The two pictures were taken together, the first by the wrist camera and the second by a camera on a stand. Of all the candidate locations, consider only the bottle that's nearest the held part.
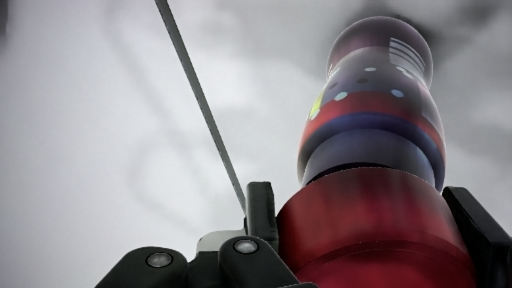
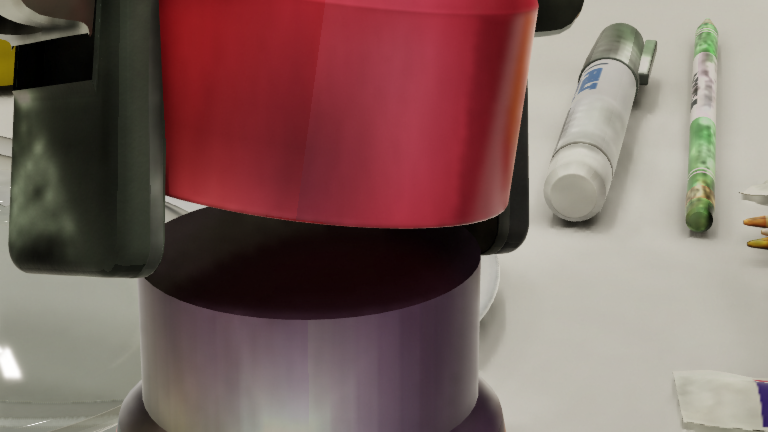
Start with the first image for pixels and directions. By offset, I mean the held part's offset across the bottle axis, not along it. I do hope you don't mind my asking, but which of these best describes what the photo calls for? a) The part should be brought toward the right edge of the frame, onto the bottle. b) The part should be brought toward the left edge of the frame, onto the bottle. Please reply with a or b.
a
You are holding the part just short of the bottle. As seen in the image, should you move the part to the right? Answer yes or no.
Yes
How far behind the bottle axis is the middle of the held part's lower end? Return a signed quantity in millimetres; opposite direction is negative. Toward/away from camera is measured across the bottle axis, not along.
-0.7
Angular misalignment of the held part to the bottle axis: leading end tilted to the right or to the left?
Left
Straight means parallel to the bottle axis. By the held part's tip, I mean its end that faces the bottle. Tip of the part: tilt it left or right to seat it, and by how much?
Right by 11°
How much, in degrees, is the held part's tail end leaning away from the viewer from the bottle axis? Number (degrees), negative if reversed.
-1
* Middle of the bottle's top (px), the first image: (364, 218)
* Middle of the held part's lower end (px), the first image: (359, 239)
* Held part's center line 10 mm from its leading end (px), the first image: (364, 264)
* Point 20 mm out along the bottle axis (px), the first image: (359, 266)
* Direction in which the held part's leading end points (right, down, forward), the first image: [0.02, -0.54, 0.84]
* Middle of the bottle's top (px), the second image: (308, 252)
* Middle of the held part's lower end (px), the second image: (299, 176)
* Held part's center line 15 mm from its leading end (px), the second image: (315, 52)
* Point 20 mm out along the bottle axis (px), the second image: (306, 94)
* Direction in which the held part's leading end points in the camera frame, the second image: [-0.13, 0.97, 0.21]
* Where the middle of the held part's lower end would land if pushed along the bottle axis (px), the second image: (300, 252)
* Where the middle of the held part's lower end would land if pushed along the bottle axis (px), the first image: (362, 216)
